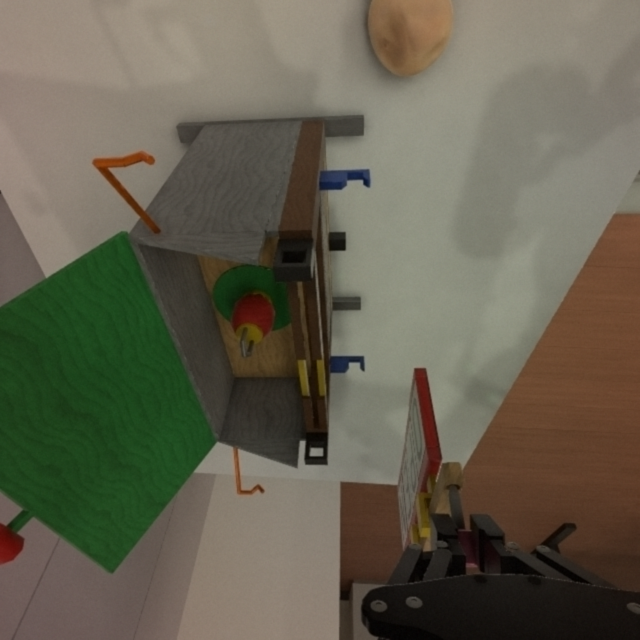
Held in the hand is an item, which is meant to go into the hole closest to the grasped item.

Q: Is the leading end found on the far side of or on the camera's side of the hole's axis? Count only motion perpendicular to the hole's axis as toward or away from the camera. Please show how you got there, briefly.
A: Leading end at (452, 485), hole at (452, 487)
Gap along the axis ≈ 0.8 mm
Pushed straight in, it lands at (452, 484)
Its miss has a component of 3.5 px towards the camera
Scale that way ≈ 0.97 px/mm
Offset = 3.5 / 0.97 = 3.6 mm
Answer: Camera's side

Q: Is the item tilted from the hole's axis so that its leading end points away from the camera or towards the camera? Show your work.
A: If it were straight, the item would be seen about 66° from end-on
It's seen about 78° from end-on
Its back end leans 78 - 66 = 12° away from the camera, so its leading end points towards the camera
Answer: Towards
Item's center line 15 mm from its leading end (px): (458, 521)
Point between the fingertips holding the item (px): (459, 531)
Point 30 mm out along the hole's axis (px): (466, 558)
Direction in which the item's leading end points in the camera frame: [0.02, -0.83, 0.56]
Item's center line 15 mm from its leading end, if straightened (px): (459, 519)
